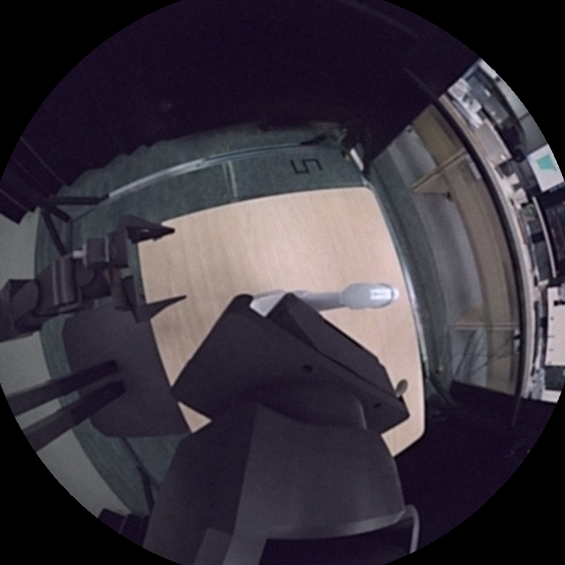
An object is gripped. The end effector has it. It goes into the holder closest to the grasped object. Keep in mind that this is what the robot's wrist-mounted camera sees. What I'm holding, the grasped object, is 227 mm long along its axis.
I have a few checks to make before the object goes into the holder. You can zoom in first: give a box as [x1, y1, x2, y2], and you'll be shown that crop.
[210, 260, 310, 360]
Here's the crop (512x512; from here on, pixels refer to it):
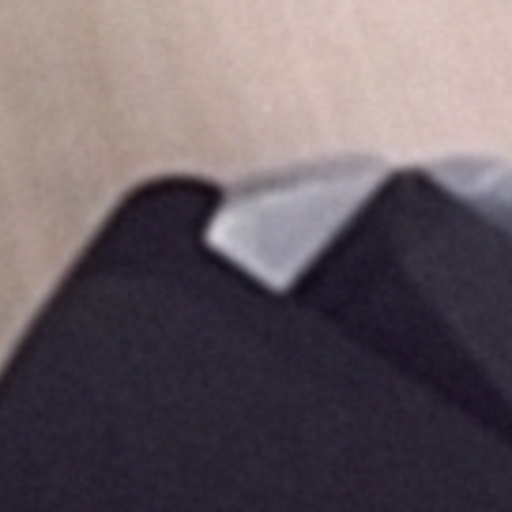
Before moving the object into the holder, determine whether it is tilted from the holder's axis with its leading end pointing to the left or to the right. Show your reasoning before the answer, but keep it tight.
Leading end at (296, 238)
50 mm back along its center line: (344, 234)
If it were straight, that would be at (322, 234)
The difference has a component of 22.0 px to the right
At about 4.33 px/mm, that's 22.0 / 4.33 = 5.1 mm
Its rear end leans asin(5.1 / 50) = 6° that way, so its leading end points to the left
So: left
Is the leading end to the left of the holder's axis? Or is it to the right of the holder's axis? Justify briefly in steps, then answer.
Leading end at (296, 238), holder at (304, 238)
Gap along the axis ≈ 2.9 mm
Pushed straight in, it lands at (295, 239)
Its miss has a component of 9.4 px to the left
Scale that way ≈ 3.58 px/mm
Offset = 9.4 / 3.58 = 2.6 mm
So: left
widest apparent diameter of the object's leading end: 88 px
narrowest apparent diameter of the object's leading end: 85 px
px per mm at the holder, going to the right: 3.6
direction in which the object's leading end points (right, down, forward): [-0.29, 0.13, 0.95]
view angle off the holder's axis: 7 degrees
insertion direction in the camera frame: [-0.19, 0.13, 0.97]
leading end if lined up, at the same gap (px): (305, 237)
